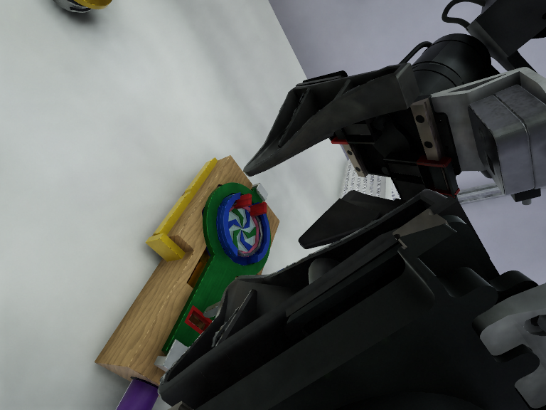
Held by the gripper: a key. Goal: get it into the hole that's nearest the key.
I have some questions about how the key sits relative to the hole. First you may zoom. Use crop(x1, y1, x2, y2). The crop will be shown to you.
crop(140, 270, 240, 370)
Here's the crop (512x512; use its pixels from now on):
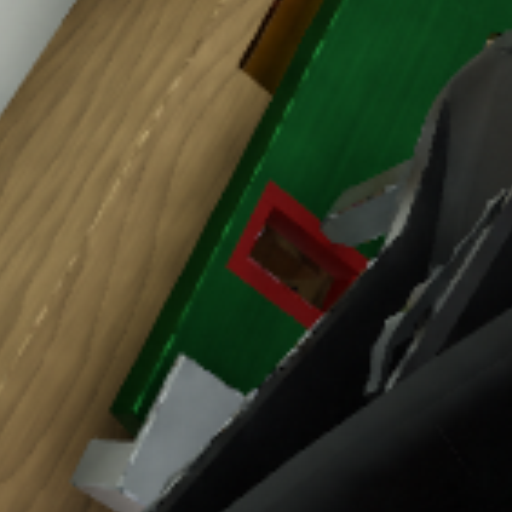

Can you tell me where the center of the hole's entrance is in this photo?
(305, 267)

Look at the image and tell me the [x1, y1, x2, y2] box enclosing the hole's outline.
[250, 209, 357, 323]

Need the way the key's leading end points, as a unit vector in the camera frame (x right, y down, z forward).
[-0.75, 0.48, 0.46]

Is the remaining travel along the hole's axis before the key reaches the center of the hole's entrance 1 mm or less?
No

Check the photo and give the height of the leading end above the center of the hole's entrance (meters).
0.013 m

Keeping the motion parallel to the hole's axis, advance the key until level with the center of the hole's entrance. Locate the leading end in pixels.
(288, 260)

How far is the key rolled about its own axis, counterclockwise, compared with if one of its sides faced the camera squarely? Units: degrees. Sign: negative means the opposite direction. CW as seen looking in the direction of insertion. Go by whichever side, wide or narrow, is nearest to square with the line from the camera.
+28

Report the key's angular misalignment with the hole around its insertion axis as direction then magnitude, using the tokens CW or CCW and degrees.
CW 16

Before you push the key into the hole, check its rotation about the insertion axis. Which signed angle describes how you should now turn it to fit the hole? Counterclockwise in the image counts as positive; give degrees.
+16°

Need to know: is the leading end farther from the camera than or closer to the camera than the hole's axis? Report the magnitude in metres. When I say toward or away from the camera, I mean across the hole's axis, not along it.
Closer, 0.003 m

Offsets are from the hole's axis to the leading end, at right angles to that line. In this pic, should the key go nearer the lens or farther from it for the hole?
Farther
